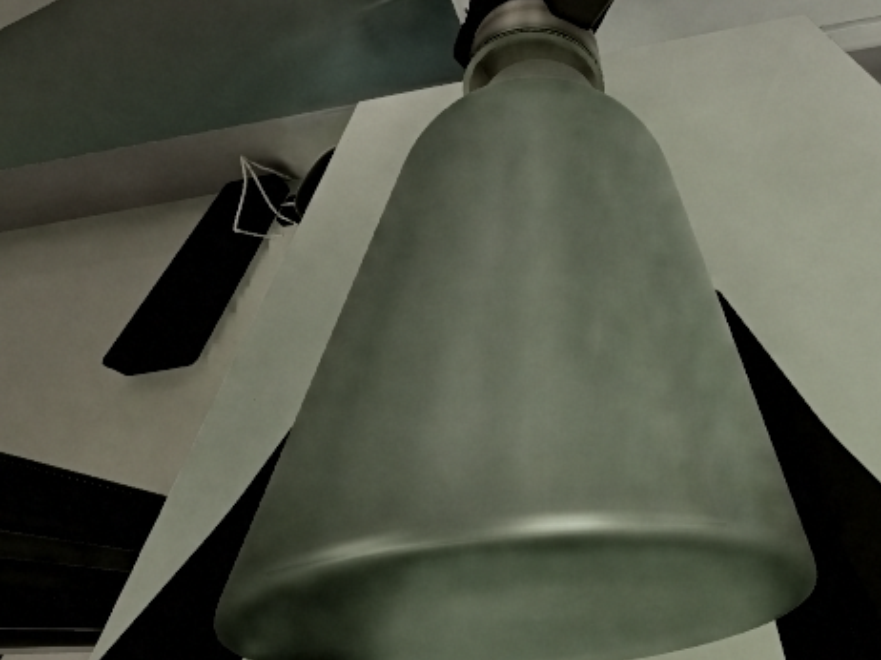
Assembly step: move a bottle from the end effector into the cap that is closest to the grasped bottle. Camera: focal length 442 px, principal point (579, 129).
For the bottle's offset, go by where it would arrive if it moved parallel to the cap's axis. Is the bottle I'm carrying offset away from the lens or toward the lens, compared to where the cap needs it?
It's offset away from the lens.

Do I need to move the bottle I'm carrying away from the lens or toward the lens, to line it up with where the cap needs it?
I need to move it toward the lens.

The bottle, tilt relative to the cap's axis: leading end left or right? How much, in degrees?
0°

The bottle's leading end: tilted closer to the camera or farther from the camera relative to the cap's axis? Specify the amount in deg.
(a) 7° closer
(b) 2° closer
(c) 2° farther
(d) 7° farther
d

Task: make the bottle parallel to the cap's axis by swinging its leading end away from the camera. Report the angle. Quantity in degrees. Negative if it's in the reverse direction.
-7

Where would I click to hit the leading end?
(540, 112)

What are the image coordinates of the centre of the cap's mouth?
(534, 94)

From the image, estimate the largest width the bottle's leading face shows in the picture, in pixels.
118 px

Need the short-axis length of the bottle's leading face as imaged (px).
100 px

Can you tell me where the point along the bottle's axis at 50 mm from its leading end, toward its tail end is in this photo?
(539, 212)

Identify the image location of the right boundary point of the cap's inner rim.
(598, 97)

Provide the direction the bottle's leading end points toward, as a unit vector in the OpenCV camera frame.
[-0.07, -0.56, 0.83]

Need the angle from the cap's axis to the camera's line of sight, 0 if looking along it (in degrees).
36°

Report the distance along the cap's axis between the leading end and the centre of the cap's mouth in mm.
6.8 mm

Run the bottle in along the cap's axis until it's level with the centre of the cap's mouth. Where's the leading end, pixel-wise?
(540, 101)
